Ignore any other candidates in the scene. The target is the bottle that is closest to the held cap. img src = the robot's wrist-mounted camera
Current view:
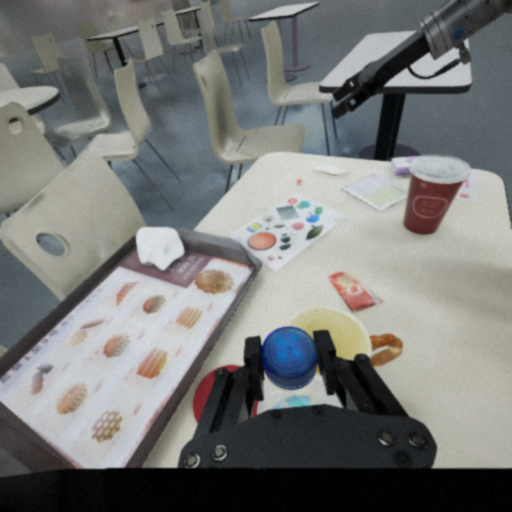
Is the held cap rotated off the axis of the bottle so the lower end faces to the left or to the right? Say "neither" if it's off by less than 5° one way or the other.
neither
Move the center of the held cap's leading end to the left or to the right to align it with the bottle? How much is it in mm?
Right, 6 mm
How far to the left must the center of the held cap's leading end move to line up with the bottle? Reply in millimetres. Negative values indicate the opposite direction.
-6
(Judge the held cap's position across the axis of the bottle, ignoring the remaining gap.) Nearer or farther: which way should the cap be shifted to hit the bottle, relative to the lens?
Nearer
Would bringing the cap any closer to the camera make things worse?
No
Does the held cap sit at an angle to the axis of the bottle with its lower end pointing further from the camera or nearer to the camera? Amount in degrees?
Further, 1°
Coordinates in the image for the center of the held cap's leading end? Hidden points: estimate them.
[290, 363]
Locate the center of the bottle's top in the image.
[300, 390]
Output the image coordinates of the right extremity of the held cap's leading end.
[317, 363]
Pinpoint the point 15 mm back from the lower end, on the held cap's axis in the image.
[288, 351]
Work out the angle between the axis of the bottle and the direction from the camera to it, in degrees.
22°
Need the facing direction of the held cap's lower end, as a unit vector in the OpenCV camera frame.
[0.12, 0.71, 0.70]
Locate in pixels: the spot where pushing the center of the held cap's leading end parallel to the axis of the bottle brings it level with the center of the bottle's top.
[291, 380]
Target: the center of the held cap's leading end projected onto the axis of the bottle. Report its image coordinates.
[300, 374]
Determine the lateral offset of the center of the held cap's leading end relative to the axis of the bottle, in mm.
9 mm
